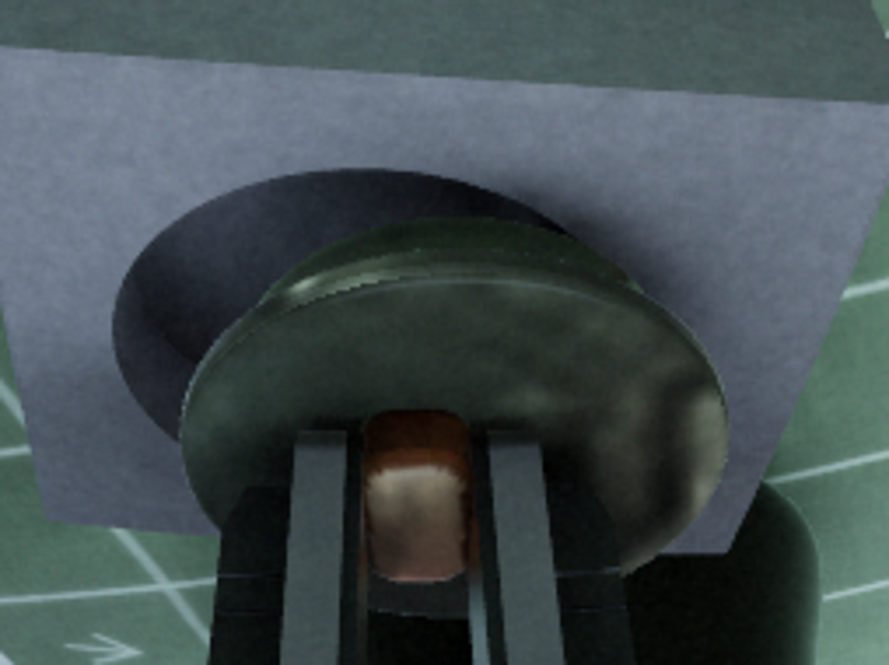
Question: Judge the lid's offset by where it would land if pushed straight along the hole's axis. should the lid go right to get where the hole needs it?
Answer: no

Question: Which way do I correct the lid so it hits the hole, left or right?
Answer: left

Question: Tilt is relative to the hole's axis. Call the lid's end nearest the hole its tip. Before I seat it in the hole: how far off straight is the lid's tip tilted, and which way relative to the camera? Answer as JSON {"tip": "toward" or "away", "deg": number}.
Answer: {"tip": "away", "deg": 3}

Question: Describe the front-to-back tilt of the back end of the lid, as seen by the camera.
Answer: Leaning toward the camera

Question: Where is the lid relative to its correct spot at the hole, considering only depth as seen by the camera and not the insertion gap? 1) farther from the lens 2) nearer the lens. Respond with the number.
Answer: 2
